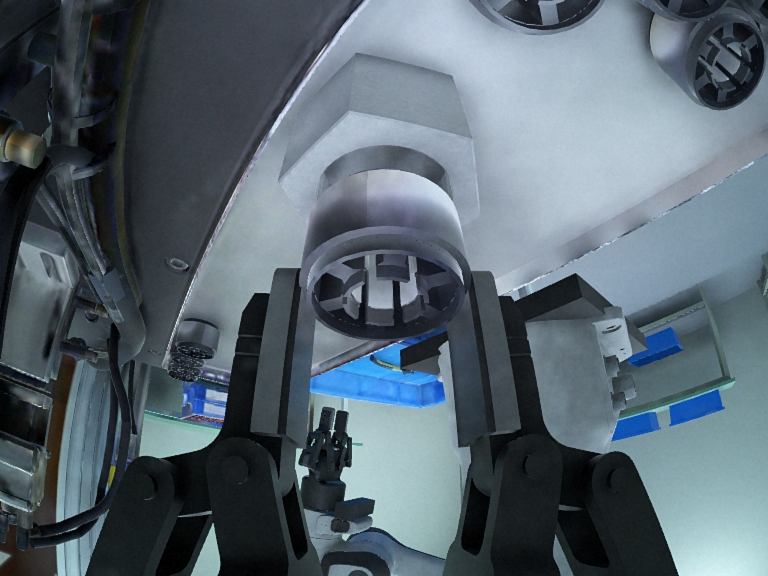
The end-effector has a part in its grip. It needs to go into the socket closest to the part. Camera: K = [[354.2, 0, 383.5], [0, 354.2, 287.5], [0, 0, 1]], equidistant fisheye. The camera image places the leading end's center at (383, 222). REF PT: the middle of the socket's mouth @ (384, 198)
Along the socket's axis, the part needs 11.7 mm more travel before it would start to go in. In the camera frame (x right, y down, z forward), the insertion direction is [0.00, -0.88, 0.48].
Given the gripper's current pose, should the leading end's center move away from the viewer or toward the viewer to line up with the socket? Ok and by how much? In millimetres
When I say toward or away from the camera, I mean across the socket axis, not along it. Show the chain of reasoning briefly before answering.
Leading end at (383, 222), socket at (384, 198)
Gap along the axis ≈ 11.7 mm
Pushed straight in, it lands at (383, 188)
Its miss has a component of 10.5 px toward the viewer
Scale that way ≈ 2.56 px/mm
Offset = 10.5 / 2.56 = 4.1 mm
So: away, 4.1 mm
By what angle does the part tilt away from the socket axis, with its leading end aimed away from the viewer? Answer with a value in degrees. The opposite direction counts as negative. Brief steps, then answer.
If it were straight, the part would be seen about 51° from end-on
It's seen about 43° from end-on
Its tail end leans 51 - 43 = 8° toward the viewer, so its leading end points away from the viewer
So: 8
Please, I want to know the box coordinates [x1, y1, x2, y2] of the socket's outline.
[316, 145, 453, 239]
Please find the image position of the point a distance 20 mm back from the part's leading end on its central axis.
(385, 287)
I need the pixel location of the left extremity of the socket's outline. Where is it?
(316, 200)
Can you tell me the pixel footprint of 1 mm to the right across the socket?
3.7
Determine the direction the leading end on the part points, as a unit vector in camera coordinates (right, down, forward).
[-0.02, -0.80, 0.60]
